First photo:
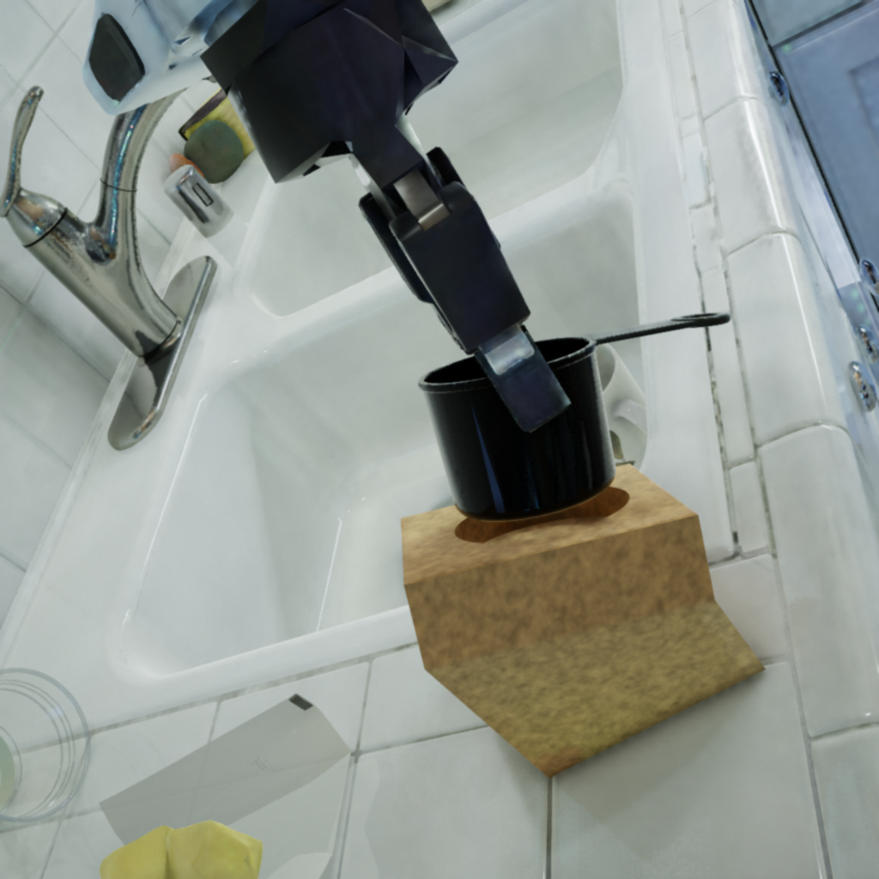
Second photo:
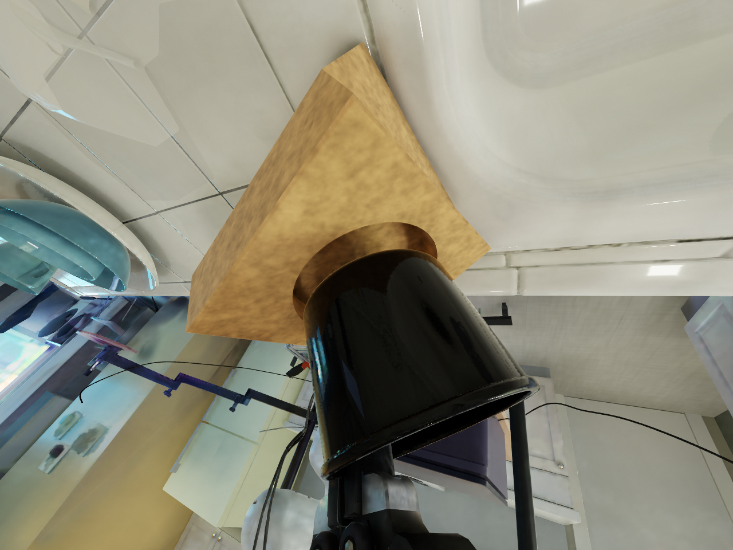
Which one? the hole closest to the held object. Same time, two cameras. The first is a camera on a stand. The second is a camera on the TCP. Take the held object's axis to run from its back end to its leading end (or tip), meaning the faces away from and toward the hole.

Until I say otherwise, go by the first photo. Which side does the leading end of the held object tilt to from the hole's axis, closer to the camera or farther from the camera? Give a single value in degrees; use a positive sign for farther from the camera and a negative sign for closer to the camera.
3
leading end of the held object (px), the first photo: [536, 495]
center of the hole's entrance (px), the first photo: [541, 512]
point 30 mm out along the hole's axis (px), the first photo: [526, 446]
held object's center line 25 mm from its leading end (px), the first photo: [524, 440]
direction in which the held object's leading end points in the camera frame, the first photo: [0.23, 0.95, 0.21]
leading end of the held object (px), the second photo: [374, 298]
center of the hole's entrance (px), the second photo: [369, 286]
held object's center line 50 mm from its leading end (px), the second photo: [419, 404]
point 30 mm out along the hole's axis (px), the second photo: [394, 335]
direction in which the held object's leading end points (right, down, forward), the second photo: [-0.31, -0.72, 0.62]
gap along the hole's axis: 8.0 mm
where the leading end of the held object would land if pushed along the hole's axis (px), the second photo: [368, 286]
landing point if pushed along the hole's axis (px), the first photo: [540, 513]
